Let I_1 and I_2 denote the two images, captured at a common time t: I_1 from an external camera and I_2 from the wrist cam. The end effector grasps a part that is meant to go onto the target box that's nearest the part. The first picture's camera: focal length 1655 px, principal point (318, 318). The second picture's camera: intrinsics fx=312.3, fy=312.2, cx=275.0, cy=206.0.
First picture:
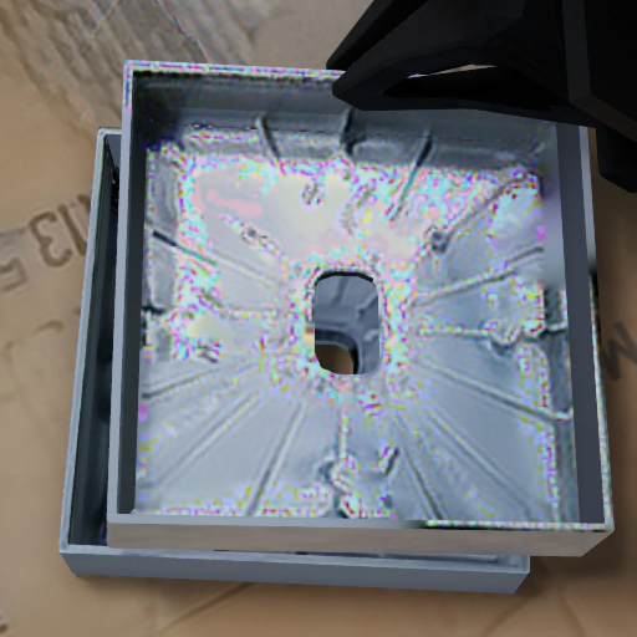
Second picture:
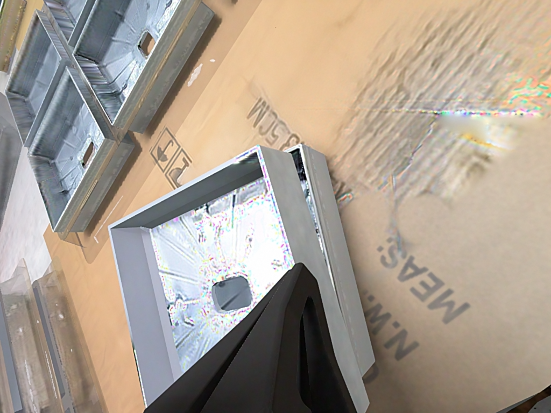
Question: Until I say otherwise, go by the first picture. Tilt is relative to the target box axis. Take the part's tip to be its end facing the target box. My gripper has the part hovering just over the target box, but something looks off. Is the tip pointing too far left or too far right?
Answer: Too far left.

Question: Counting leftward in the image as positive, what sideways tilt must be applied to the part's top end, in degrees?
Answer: 5°

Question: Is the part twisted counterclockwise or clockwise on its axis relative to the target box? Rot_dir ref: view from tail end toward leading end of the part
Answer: Counterclockwise

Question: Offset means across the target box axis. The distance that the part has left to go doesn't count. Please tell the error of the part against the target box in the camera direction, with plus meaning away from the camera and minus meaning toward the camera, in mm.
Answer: +2.3 mm

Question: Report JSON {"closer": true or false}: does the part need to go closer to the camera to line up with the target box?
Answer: {"closer": true}

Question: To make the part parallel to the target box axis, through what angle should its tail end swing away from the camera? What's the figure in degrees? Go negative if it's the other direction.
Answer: 0
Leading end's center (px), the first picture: (346, 326)
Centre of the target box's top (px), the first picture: (304, 339)
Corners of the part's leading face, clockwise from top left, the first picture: (123, 111), (557, 129), (583, 556), (107, 548)
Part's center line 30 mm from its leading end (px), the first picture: (359, 289)
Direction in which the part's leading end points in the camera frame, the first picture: [-0.10, 0.34, 0.94]
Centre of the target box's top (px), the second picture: (237, 273)
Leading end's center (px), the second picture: (234, 293)
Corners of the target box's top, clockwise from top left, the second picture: (162, 204), (302, 141), (359, 384), (184, 381)
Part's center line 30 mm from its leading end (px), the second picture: (198, 307)
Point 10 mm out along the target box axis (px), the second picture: (227, 275)
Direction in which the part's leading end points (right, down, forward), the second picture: [0.53, -0.01, 0.85]
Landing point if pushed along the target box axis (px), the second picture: (242, 291)
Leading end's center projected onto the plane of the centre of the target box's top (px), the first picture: (345, 336)

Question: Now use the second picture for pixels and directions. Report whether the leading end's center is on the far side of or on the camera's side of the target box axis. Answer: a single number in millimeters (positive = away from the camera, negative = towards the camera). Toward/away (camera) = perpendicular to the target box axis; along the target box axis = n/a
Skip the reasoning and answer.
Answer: -1.7
